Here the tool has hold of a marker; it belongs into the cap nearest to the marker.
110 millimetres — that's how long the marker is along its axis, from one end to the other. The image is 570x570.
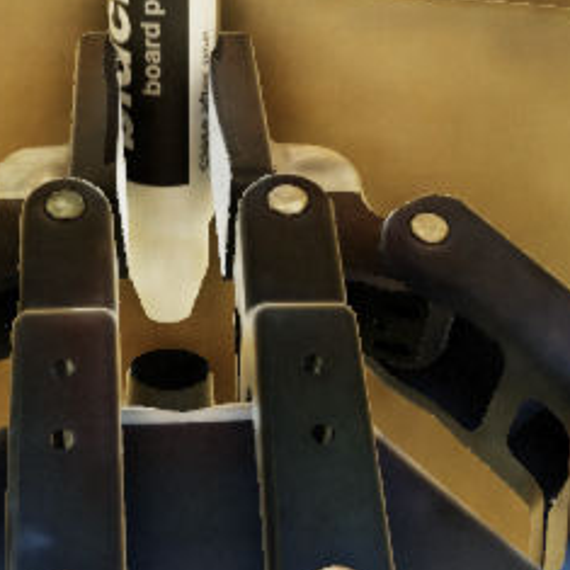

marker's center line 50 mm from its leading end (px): (164, 44)
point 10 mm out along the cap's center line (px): (169, 322)
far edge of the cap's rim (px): (169, 350)
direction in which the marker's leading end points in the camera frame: [0.01, 0.95, 0.31]
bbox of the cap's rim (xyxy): [129, 350, 209, 391]
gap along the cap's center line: 11.4 mm
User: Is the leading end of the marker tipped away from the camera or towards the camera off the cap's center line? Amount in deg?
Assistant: away, 3 degrees
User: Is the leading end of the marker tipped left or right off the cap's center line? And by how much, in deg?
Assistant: right, 1 degree
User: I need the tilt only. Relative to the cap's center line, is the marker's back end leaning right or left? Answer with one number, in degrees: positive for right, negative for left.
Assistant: -1
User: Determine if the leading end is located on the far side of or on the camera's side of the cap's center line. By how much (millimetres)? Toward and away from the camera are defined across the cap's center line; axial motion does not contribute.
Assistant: far side, 2.0 mm
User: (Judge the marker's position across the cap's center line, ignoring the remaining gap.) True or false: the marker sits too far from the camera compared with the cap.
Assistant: True
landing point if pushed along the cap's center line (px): (167, 364)
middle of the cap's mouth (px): (169, 370)
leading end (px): (168, 310)
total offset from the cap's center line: 2.1 mm
